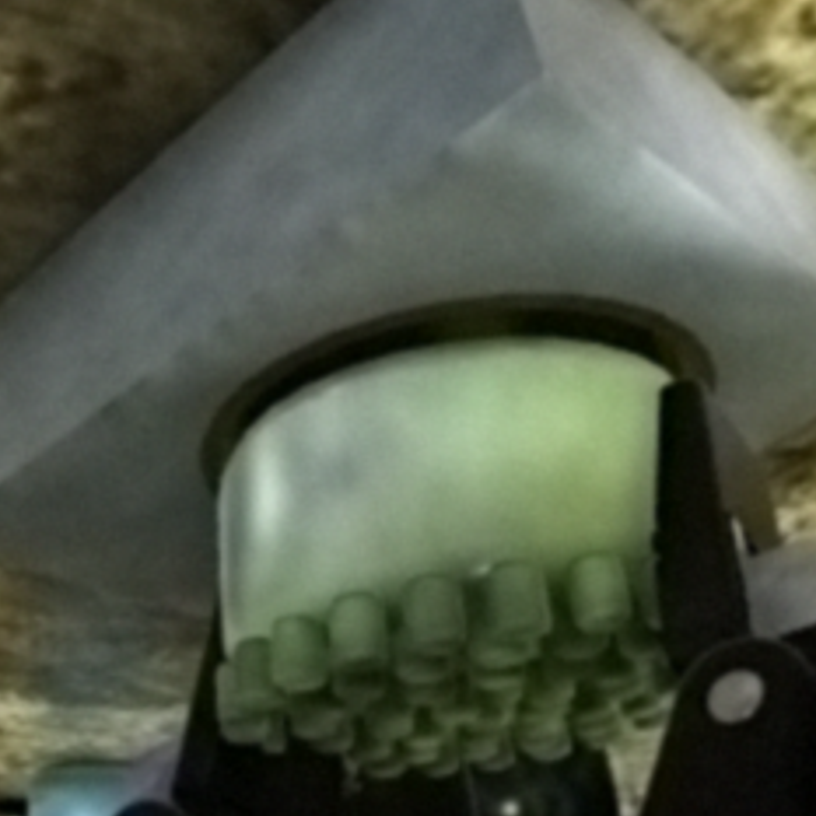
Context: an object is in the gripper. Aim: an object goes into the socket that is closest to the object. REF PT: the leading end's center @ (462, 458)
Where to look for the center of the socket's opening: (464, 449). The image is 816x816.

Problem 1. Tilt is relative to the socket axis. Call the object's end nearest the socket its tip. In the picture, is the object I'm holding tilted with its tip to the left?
No

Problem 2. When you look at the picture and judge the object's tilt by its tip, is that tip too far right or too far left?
The tip is too far right.

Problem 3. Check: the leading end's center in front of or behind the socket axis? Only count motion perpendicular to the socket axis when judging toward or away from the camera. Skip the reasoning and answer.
in front
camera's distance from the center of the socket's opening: 14.6 cm
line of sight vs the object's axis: 62°
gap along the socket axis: 2.5 mm
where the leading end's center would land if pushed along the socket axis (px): (459, 441)
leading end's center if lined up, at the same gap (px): (467, 466)
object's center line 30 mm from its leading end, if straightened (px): (508, 678)
